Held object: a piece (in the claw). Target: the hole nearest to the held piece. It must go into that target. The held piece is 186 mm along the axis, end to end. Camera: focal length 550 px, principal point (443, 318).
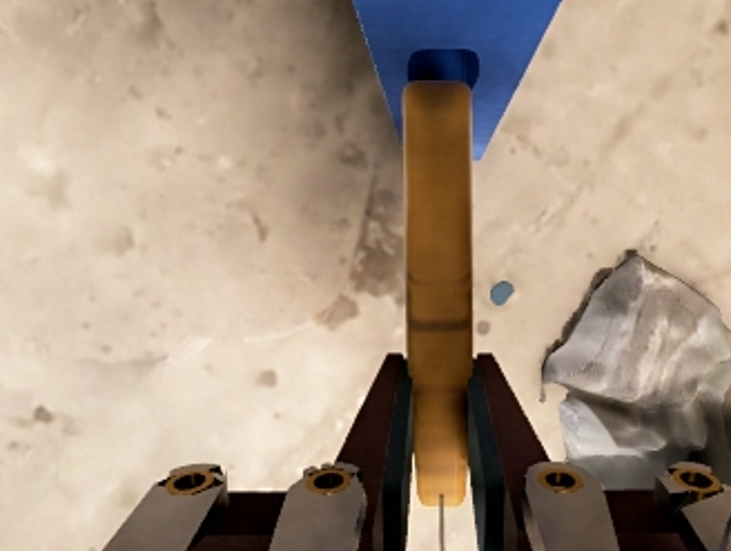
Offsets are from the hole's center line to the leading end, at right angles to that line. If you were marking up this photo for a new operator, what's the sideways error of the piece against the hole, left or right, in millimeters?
Left, 1.6 mm
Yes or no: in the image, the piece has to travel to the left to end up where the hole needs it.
No
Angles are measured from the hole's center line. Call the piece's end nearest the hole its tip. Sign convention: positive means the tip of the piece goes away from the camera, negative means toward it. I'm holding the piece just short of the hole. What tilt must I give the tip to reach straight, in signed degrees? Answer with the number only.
-6
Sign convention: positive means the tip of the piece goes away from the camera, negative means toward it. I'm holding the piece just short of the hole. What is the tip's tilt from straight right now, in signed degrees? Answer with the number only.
6
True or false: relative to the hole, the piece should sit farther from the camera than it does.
True
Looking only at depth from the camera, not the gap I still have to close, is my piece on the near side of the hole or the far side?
It's on the near side.
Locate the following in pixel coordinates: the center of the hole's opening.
(443, 75)
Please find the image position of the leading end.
(436, 89)
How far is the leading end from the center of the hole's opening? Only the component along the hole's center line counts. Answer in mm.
4.2 mm
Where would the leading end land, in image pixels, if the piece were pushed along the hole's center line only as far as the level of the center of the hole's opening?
(436, 71)
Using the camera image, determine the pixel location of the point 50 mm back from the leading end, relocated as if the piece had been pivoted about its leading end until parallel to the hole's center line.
(439, 290)
